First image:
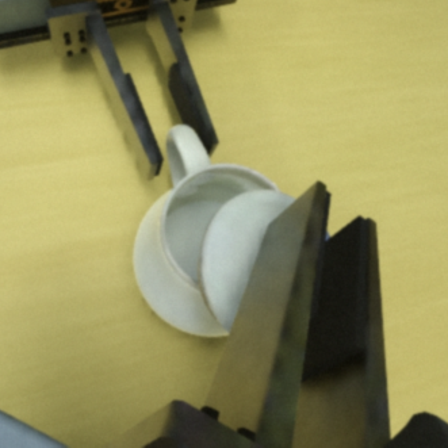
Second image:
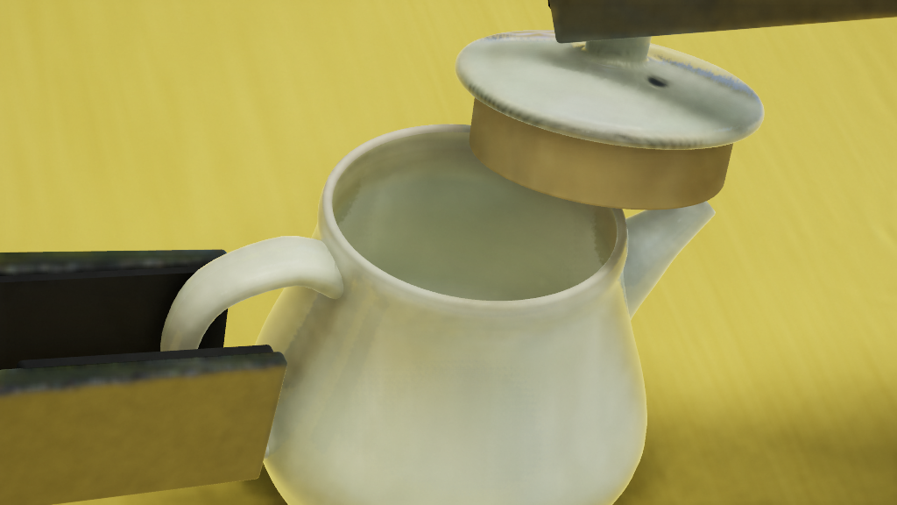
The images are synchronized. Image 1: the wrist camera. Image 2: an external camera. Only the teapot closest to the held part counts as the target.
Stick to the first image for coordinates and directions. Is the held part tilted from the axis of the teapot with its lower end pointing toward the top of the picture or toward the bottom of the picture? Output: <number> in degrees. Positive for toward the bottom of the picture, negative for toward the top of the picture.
-1

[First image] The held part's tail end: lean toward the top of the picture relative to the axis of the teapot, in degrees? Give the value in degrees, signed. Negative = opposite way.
-1

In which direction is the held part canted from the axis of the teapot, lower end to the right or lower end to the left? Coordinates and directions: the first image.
left

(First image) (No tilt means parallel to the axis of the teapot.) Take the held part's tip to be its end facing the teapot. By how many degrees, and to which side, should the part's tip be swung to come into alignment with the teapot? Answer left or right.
15 degrees, right

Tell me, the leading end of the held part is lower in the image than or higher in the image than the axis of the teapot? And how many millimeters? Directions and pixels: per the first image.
lower, 23.1 mm

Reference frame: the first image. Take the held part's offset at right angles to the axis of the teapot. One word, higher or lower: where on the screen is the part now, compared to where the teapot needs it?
lower
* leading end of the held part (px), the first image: (255, 273)
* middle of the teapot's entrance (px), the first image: (230, 224)
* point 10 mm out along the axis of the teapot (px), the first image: (234, 217)
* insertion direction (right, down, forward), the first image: [-0.22, 0.44, 0.87]
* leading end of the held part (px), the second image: (596, 161)
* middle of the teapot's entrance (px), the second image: (475, 210)
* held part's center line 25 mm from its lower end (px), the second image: (617, 44)
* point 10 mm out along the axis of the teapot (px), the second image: (481, 170)
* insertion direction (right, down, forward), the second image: [-0.12, 0.80, 0.59]
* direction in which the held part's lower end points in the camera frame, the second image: [-0.15, 0.92, 0.37]
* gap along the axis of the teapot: 9.0 mm
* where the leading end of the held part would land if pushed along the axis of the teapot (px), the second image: (589, 197)
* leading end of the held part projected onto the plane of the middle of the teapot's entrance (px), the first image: (250, 277)
